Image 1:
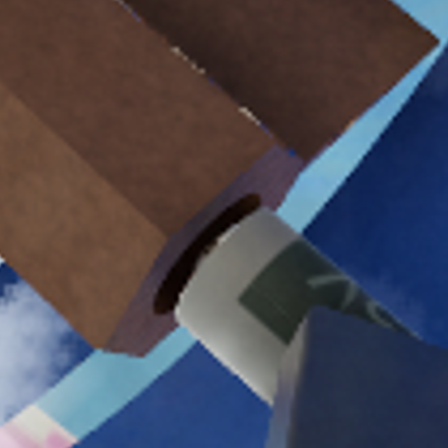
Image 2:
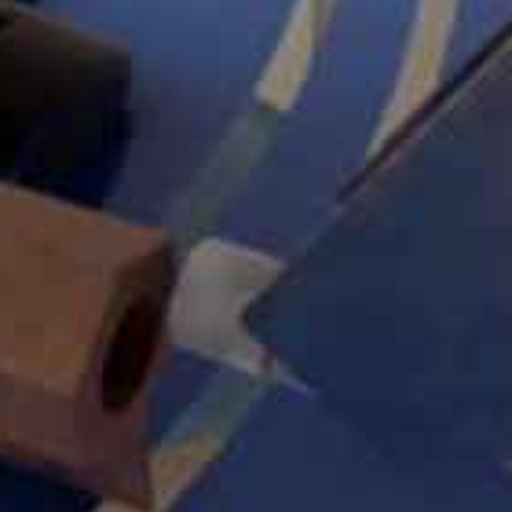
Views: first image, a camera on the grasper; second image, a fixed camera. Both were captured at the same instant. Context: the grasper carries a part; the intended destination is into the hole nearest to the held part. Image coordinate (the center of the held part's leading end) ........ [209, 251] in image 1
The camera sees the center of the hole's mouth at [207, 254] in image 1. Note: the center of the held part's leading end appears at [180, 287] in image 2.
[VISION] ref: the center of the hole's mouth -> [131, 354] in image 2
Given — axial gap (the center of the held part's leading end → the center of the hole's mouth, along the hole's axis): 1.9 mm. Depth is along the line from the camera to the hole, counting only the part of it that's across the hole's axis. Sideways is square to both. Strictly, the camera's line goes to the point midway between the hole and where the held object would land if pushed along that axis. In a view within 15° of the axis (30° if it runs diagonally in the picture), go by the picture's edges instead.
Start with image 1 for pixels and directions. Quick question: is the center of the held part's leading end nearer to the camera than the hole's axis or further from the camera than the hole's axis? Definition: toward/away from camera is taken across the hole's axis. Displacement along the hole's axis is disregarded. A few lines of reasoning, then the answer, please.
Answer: Image 1: leading end at [209, 251], hole at [207, 254]
Image 2: leading end at [180, 287], hole at [131, 354]
Let g be the gap along the axis, d the offset away from image 1's camera, and s the offset downward in image 1
s ≈ -0.2 mm
In image 1 it looks 0.0 mm out along the axis: 0.97 g + 0.25 d = 0.0
In image 2 it looks -7.3 mm across the axis (down is positive): 0.99 d - 0.15 s = -7.3
Solving: g = 1.9 mm, d = -7.4 mm
Answer: nearer

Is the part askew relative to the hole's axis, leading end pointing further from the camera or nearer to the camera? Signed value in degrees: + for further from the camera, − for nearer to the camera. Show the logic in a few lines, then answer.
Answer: Leading end at [209, 251]
10 mm back along its center line: [314, 343]
If it were straight, that would be at [312, 346]
The difference has a component of 0.4 px further from the camera
At about 2.55 px/mm, that's 0.4 / 2.55 = 0.2 mm
Its back end leans asin(0.2 / 10) = 1° that way, so its leading end points nearer to the camera
Answer: -1

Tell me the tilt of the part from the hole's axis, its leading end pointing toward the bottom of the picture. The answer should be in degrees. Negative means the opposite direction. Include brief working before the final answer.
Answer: Leading end at [209, 251]
10 mm back along its center line: [314, 343]
If it were straight, that would be at [312, 346]
The difference has a component of 3.5 px toward the top of the picture
At about 14.48 px/mm, that's 3.5 / 14.48 = 0.2 mm
Its back end leans asin(0.2 / 10) = 1° that way, so its leading end points toward the bottom of the picture
Answer: 1

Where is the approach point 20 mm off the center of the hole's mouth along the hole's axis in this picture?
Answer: [405, 437]

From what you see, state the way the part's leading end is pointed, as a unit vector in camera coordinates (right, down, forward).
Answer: [-0.75, -0.59, 0.31]

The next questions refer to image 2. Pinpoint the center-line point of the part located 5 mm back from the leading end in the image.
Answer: [229, 304]

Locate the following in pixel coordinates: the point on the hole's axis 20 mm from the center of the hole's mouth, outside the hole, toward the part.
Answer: [332, 424]

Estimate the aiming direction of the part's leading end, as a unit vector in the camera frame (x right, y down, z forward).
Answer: [-0.89, -0.36, 0.29]

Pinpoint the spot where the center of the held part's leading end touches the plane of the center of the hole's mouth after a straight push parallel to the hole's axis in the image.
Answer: [161, 281]

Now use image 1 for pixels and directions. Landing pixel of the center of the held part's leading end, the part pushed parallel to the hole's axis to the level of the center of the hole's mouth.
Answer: [191, 234]
